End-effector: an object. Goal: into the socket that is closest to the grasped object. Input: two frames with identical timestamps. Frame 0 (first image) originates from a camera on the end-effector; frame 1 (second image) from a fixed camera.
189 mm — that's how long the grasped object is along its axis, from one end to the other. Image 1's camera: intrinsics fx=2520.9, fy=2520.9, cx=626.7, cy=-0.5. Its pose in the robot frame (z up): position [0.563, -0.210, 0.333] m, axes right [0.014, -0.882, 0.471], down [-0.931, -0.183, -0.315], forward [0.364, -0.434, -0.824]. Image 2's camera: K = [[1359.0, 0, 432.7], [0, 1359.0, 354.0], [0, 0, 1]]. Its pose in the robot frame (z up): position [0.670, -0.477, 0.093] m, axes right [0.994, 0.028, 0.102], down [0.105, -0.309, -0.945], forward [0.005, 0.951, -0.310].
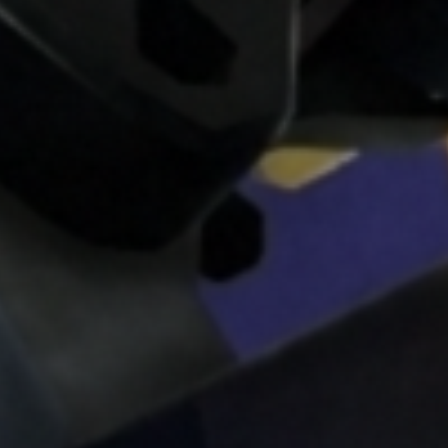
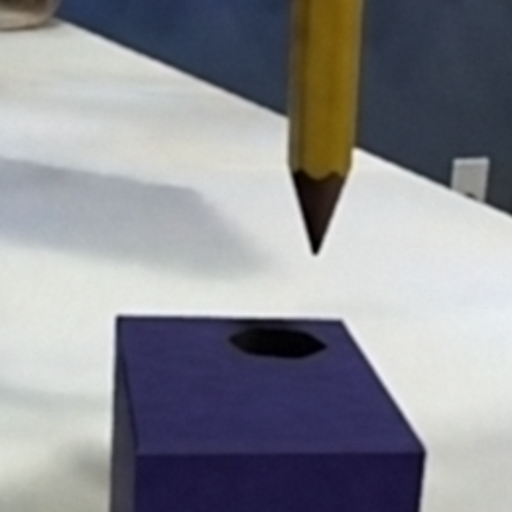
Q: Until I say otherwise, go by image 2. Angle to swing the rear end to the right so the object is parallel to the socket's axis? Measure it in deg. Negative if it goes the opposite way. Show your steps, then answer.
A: Leading end at (315, 255)
30 mm back along its center line: (326, 15)
If it were straight, that would be at (333, 14)
The difference has a component of 7.0 px to the left
At about 8.35 px/mm, that's 7.0 / 8.35 = 0.8 mm
Its rear end leans asin(0.8 / 30) = 2° that way, so its leading end points to the right
So: 2
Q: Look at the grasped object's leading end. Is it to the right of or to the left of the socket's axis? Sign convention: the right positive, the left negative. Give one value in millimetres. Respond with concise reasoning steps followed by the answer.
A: Leading end at (315, 255), socket at (277, 342)
Gap along the axis ≈ 12.1 mm
Pushed straight in, it lands at (308, 345)
Its miss has a component of 31.0 px to the right
Scale that way ≈ 7.72 px/mm
Offset = 31.0 / 7.72 = 4.0 mm
So: 4.0
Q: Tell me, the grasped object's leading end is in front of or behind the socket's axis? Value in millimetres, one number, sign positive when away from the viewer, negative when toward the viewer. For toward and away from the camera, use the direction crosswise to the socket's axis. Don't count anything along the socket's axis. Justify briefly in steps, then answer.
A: Image 2: leading end at (315, 255), socket at (277, 342)
Image 1: leading end at (253, 177), socket at (218, 232)
Let g be the gap along the axis, d the offset away from image 2's camera, and s the offset to the right in image 2
s ≈ 4.0 mm
In image 2 it looks 11.4 mm out along the axis: 0.95 g + 0.31 d = 11.4
In image 1 it looks 7.3 mm out along the axis: 0.41 g - 0.74 d + 0.54 s = 7.3
Solving: g = 12.1 mm, d = -0.3 mm
So: -0.3
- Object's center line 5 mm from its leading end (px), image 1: (268, 167)
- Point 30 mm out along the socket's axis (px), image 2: (293, 112)
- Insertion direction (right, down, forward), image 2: [-0.10, 0.95, 0.31]
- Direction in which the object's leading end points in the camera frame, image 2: [-0.08, 0.94, 0.34]
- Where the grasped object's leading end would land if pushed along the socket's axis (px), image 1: (220, 201)
